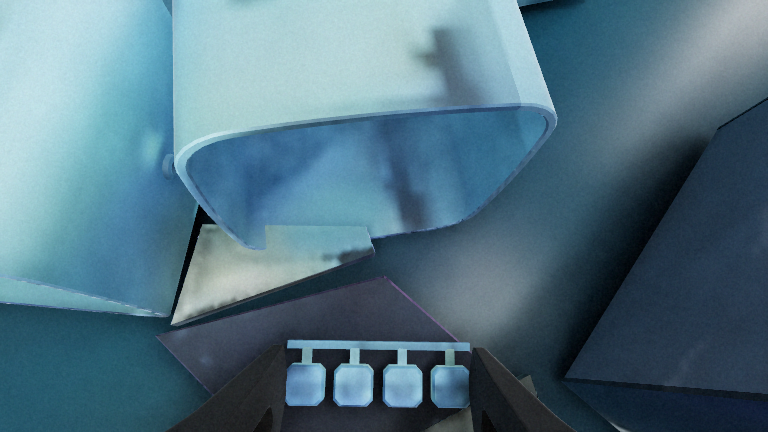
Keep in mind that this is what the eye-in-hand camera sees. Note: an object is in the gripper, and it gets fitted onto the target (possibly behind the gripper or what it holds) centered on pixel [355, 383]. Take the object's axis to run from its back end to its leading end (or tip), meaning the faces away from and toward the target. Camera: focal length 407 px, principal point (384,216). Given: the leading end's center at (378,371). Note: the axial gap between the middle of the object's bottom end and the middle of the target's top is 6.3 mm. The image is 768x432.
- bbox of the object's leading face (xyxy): [284, 339, 470, 405]
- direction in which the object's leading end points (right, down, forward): [-0.01, 0.22, 0.98]
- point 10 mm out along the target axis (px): (356,385)
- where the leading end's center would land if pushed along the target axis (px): (376,371)
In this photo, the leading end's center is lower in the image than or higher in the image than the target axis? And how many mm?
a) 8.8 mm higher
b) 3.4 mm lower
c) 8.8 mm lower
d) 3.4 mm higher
d
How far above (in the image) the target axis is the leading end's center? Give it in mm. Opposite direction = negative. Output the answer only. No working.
3.4
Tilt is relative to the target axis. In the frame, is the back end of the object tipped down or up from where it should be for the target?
down
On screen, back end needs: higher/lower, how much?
Higher, 7°
